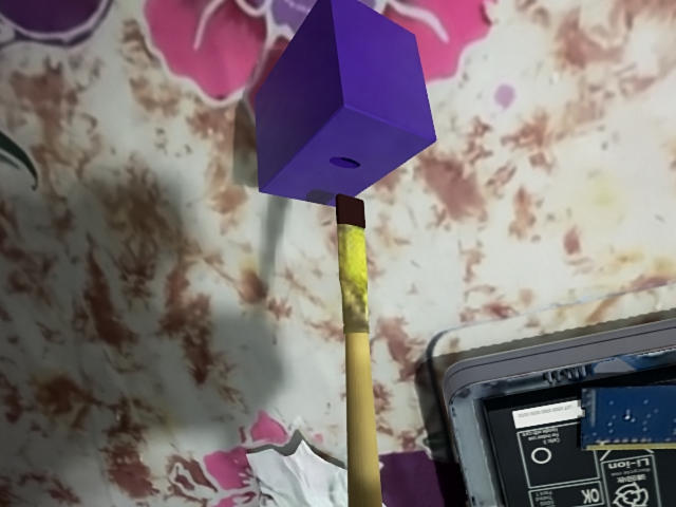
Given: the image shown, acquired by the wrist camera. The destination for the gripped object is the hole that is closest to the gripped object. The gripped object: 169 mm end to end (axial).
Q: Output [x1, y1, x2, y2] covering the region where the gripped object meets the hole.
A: [220, 120, 440, 340]
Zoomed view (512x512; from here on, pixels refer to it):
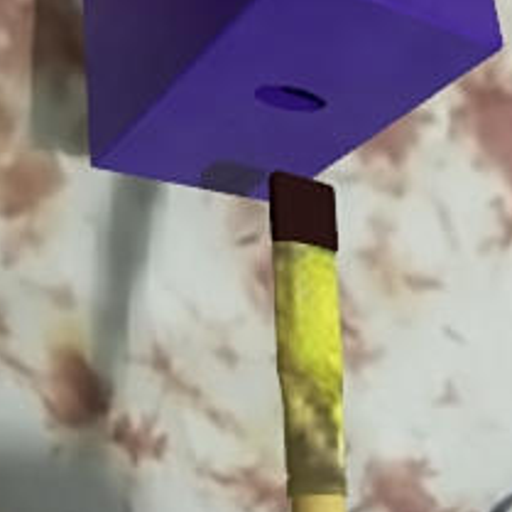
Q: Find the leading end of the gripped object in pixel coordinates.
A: (301, 179)
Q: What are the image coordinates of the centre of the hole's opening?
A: (290, 99)
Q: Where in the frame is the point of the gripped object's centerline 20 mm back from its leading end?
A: (308, 325)
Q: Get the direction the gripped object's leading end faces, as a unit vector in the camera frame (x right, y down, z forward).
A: [-0.04, -0.95, 0.31]
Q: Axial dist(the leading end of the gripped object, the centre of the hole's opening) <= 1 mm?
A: no
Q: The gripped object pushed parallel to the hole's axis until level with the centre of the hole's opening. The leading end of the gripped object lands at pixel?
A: (292, 105)
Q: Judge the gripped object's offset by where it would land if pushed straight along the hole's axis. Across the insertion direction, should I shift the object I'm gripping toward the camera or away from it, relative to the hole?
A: I should shift it toward the camera.
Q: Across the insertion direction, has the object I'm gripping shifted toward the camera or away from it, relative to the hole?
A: It has shifted away from the camera.
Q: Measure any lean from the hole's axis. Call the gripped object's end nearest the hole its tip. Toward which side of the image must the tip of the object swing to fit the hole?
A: Left
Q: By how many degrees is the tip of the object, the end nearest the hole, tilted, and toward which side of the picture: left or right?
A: 4° to the right
